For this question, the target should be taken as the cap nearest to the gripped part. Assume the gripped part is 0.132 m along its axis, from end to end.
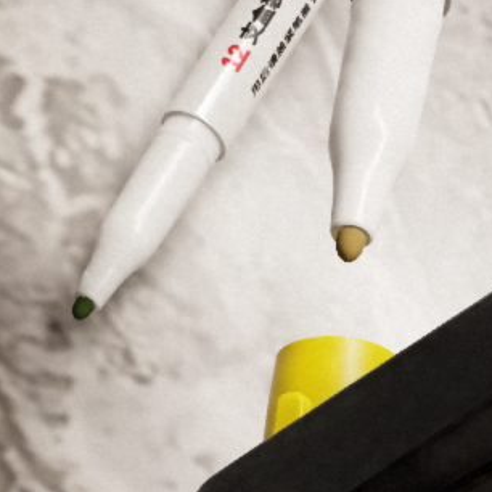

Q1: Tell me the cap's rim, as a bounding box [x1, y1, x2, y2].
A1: [284, 338, 393, 383]

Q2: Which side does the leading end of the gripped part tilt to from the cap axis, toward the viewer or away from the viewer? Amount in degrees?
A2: toward, 11 degrees

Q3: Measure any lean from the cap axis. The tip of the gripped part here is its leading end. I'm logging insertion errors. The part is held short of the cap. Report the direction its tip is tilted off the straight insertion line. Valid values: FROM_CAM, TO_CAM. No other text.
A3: TO_CAM

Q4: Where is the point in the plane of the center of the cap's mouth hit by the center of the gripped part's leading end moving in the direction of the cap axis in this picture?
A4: [339, 361]

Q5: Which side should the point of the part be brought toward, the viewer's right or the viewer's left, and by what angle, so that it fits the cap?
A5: The viewer's right, 6°

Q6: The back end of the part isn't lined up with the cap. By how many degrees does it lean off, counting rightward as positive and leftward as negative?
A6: +6°

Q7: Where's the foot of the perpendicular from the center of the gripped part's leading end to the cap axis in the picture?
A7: [346, 260]

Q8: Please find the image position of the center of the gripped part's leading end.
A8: [346, 260]

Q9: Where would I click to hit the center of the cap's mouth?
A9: [338, 361]

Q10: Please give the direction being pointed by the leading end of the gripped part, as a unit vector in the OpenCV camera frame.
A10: [-0.21, 0.85, -0.49]

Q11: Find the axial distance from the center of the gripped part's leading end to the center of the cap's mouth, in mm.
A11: 9.8 mm
